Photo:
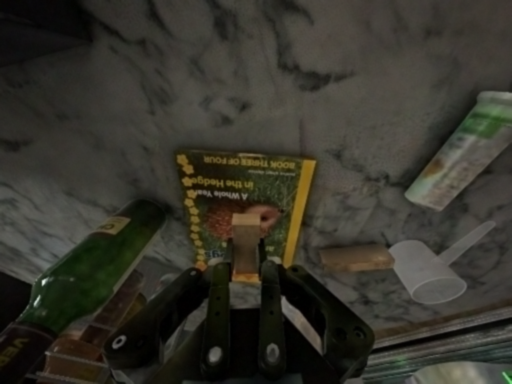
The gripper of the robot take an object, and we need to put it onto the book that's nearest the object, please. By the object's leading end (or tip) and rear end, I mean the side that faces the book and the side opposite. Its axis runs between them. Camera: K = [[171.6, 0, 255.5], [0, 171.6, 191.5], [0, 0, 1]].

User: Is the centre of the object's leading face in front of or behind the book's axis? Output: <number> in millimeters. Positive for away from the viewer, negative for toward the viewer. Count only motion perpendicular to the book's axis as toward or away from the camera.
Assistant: -11.8

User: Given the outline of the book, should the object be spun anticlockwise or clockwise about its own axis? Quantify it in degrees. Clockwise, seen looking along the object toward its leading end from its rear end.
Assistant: clockwise, 2°

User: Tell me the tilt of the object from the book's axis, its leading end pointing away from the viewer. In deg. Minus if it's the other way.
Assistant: -1

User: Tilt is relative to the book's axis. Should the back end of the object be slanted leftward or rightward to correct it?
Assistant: It should be slanted leftward.

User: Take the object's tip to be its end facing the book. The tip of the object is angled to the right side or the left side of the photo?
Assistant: It is angled to the left side.

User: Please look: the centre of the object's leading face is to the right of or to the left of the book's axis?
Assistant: right

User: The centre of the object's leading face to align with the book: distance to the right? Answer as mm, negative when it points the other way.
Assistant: -5.0

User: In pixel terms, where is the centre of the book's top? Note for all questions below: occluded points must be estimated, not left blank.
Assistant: (243, 233)

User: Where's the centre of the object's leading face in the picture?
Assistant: (246, 240)

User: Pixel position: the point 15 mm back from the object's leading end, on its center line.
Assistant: (246, 252)

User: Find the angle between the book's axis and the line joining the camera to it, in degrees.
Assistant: 45°

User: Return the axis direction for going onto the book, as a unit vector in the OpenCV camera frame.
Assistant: [0.06, -0.51, 0.86]

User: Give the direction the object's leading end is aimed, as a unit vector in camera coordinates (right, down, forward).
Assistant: [-0.04, -0.54, 0.84]

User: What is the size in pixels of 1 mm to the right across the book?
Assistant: 0.8

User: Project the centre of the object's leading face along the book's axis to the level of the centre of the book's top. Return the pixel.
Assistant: (248, 227)
